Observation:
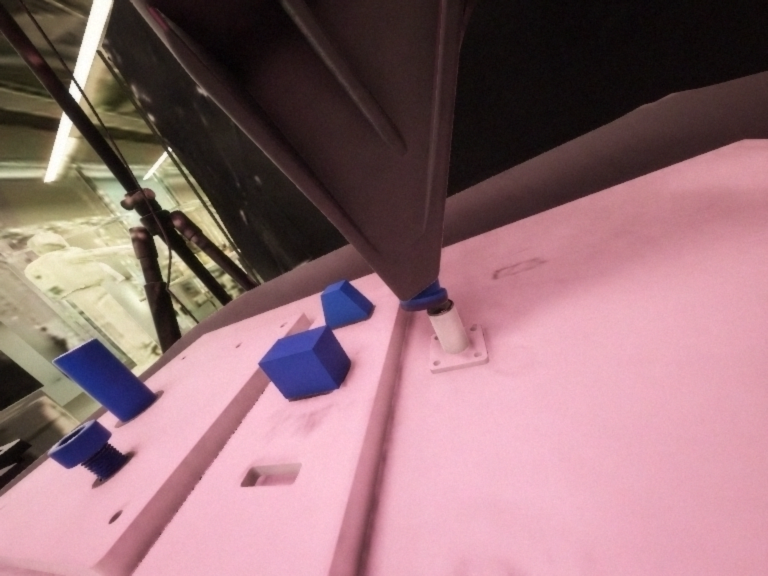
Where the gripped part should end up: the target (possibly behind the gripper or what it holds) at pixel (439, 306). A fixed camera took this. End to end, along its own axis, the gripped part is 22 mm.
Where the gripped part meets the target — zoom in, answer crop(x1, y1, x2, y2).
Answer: crop(370, 260, 470, 360)
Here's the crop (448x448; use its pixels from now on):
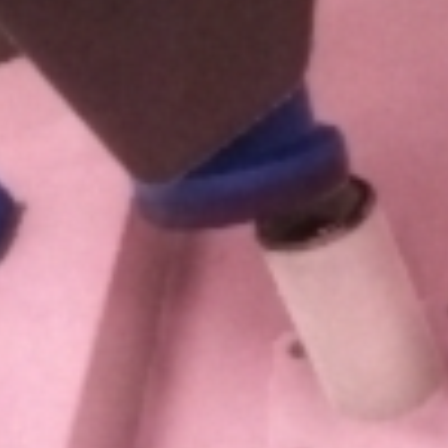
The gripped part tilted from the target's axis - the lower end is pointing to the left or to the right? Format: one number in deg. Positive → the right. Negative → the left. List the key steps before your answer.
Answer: Lower end at (245, 198)
10 mm back along its center line: (212, 52)
If it were straight, that would be at (187, 70)
The difference has a component of 29.7 px to the right
At about 15.63 px/mm, that's 29.7 / 15.63 = 1.9 mm
Its back end leans asin(1.9 / 10) = 11° that way, so its lower end points to the left
So: -11
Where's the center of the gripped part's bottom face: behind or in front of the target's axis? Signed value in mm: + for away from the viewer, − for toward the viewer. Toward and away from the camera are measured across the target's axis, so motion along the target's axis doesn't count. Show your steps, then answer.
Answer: Lower end at (245, 198), target at (311, 207)
Gap along the axis ≈ 2.2 mm
Pushed straight on, it lands at (256, 224)
Its miss has a component of 4.8 px away from the viewer
Scale that way ≈ 7.4 px/mm
Offset = 4.8 / 7.4 = 0.6 mm
So: +0.6
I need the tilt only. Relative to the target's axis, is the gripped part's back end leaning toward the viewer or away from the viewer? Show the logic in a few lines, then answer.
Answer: If it were straight, the gripped part would be seen about 62° from end-on
It's seen about 77° from end-on
Its back end leans 77 - 62 = 15° away from the viewer, so its lower end points toward the viewer
So: Away
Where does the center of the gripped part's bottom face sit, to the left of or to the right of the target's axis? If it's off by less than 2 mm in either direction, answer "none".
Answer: Left
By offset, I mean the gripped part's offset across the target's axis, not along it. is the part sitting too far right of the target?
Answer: no
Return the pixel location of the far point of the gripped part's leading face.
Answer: (233, 177)
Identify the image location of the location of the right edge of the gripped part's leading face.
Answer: (352, 175)
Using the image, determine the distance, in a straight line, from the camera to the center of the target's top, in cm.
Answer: 8.1 cm
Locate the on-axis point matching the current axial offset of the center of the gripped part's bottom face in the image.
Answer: (299, 180)
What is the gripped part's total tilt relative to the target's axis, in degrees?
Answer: 18°
